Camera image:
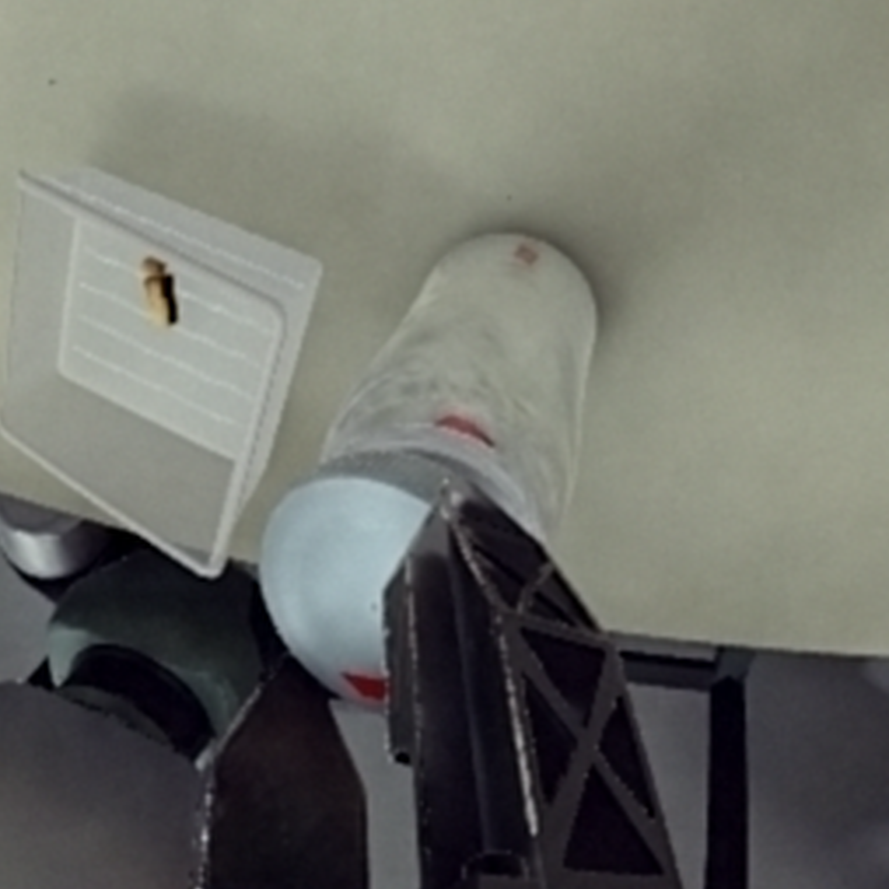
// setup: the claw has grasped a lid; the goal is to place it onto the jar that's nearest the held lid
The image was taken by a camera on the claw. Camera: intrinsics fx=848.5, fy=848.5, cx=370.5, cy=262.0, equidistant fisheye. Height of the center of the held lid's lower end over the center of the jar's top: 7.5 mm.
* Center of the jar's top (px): (416, 548)
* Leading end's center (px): (401, 581)
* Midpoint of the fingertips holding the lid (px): (379, 588)
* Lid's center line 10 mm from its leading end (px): (373, 608)
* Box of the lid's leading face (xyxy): [283, 448, 538, 699]
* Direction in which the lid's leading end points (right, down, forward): [0.50, -0.15, 0.85]
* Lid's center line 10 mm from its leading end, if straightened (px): (385, 619)
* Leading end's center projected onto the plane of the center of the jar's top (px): (412, 556)

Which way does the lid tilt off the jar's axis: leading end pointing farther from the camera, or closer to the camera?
Farther

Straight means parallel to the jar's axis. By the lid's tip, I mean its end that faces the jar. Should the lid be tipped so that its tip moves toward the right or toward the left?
Its tip should move toward the left.

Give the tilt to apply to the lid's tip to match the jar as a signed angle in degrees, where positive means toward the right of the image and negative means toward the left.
-15°
